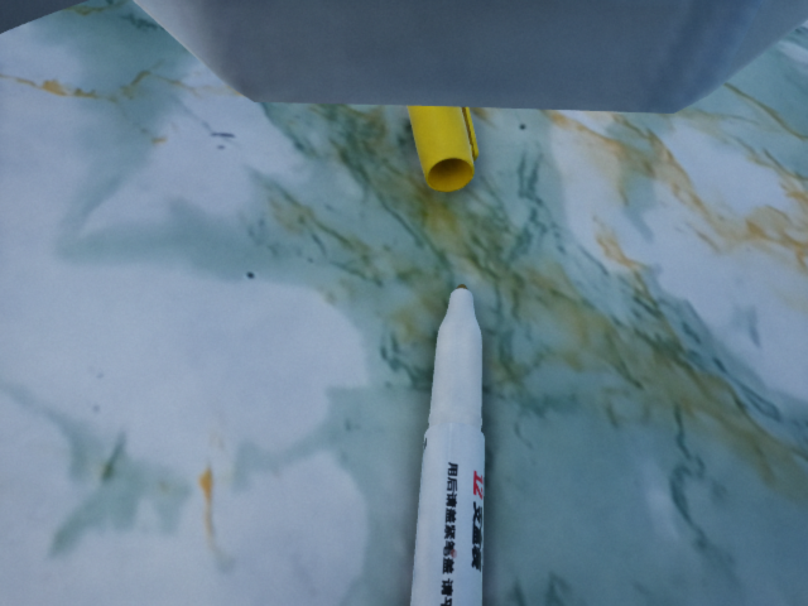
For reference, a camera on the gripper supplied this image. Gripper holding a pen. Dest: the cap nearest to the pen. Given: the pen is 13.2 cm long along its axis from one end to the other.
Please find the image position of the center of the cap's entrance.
(450,175)
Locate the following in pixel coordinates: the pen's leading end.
(462,284)
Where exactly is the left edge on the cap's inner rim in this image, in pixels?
(428,180)
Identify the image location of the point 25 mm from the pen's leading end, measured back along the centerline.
(456,396)
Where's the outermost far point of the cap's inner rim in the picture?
(453,190)
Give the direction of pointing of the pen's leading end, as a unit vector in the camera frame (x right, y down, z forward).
[0.09, -0.79, 0.61]
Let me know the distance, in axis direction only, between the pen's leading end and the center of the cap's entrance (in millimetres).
27 mm
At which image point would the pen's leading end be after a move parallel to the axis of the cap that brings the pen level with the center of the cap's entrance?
(439,183)
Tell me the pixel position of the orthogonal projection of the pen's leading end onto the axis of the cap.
(473,276)
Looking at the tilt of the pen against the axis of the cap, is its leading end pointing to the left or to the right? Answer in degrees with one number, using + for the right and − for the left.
12
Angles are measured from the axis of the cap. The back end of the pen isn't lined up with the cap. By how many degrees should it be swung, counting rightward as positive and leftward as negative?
+12°
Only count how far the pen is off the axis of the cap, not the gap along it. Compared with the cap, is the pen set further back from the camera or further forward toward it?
Further back
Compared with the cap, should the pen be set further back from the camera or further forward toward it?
Further forward
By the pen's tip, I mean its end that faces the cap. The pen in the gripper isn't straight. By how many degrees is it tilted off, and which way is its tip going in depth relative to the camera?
4°, tip away from the camera
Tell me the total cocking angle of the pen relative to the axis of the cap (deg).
13°
